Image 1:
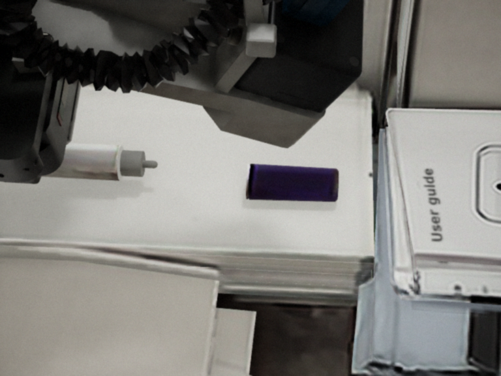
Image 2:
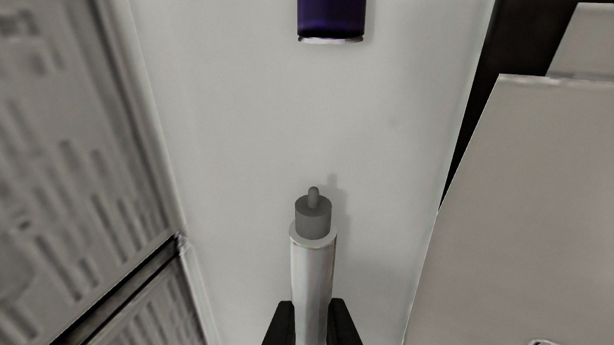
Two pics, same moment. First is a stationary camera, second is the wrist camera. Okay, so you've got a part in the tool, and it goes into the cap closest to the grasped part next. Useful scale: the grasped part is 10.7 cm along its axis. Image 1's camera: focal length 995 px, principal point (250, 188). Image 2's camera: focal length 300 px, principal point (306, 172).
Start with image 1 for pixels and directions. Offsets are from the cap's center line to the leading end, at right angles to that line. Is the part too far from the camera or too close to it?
Too close to the camera, by 2.0 mm.
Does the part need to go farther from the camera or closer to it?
Farther from the camera, by 2.0 mm.
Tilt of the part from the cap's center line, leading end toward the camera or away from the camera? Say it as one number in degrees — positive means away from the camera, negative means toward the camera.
-1
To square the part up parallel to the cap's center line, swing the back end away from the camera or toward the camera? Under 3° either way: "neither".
neither
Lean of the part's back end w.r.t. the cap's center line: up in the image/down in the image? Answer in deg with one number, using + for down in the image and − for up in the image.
0
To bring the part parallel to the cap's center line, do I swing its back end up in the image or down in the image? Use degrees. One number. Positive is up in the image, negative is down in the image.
0
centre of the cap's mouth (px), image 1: (247, 181)
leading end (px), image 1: (157, 164)
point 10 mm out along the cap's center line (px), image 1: (219, 180)
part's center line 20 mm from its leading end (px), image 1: (102, 162)
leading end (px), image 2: (313, 187)
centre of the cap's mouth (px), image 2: (330, 39)
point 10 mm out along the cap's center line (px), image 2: (328, 90)
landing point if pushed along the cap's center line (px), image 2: (314, 42)
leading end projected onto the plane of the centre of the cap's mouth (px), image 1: (247, 168)
